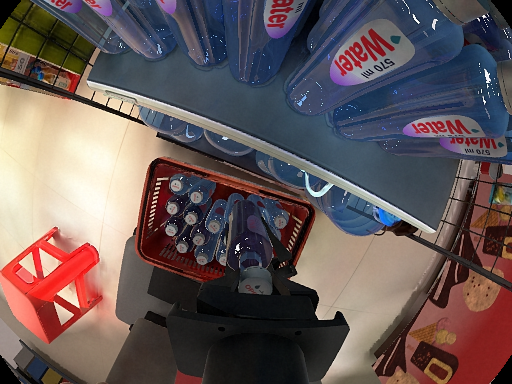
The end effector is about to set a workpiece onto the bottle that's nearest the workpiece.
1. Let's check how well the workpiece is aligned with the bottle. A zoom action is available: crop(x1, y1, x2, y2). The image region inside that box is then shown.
crop(200, 200, 300, 300)
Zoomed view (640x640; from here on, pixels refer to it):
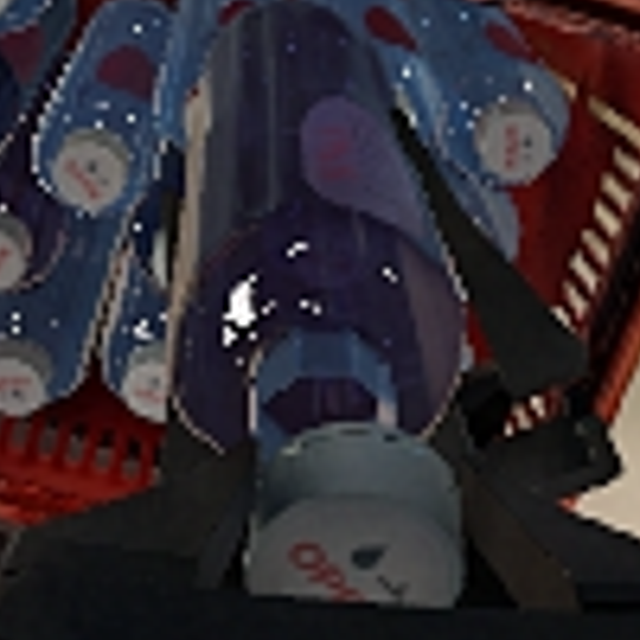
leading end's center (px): (355, 507)
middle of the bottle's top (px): (323, 430)
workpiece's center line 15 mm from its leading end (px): (354, 562)
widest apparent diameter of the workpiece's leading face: 206 px
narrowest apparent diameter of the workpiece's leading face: 166 px
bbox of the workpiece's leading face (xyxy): [253, 420, 458, 587]
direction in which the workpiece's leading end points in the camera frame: [0.01, -0.17, 0.99]
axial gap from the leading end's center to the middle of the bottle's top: 29.2 mm
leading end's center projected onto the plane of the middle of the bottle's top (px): (343, 415)
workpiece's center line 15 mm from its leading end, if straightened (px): (363, 563)
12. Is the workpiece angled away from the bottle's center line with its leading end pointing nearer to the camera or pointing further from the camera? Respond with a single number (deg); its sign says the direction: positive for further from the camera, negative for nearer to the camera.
1
